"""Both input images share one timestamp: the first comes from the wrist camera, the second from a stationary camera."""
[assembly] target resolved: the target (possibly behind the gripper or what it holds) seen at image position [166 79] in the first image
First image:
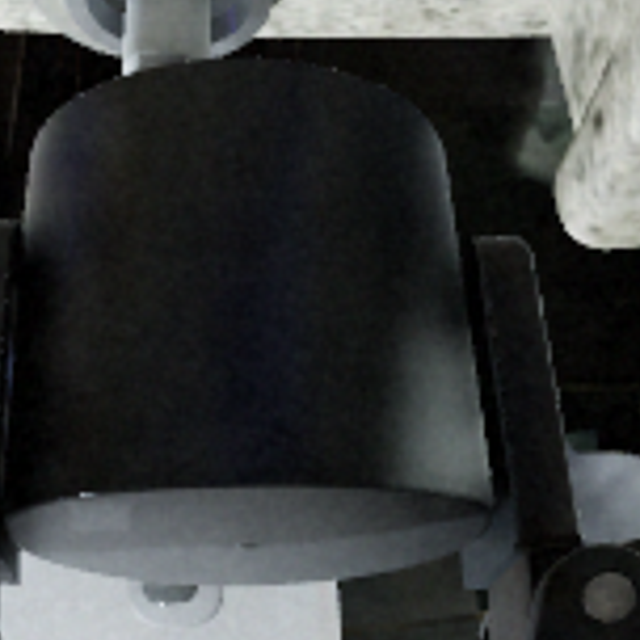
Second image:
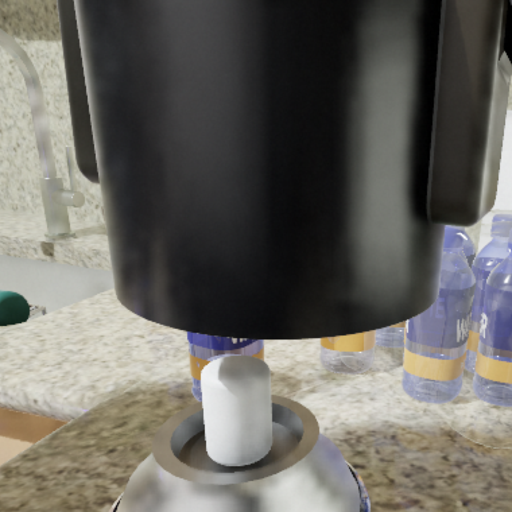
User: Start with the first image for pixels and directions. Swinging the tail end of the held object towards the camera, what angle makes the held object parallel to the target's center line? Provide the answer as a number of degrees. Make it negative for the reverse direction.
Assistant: 0
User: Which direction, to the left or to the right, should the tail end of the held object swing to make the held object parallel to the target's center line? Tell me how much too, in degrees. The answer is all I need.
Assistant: 0 degrees
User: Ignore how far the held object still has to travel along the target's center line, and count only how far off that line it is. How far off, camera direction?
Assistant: 2.3 mm too close to the camera.
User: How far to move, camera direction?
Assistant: 2.3 mm away from the camera.
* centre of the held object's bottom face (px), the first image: x=237, y=178
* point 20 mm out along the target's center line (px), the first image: x=163, y=208
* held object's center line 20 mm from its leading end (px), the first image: x=241, y=324
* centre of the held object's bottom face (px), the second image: x=288, y=280
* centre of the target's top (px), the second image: x=236, y=366
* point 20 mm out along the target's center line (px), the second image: x=230, y=259
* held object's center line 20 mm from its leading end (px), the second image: x=287, y=157
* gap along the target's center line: 17.0 mm
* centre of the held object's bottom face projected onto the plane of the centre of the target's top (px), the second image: x=289, y=369
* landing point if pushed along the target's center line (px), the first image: x=235, y=70
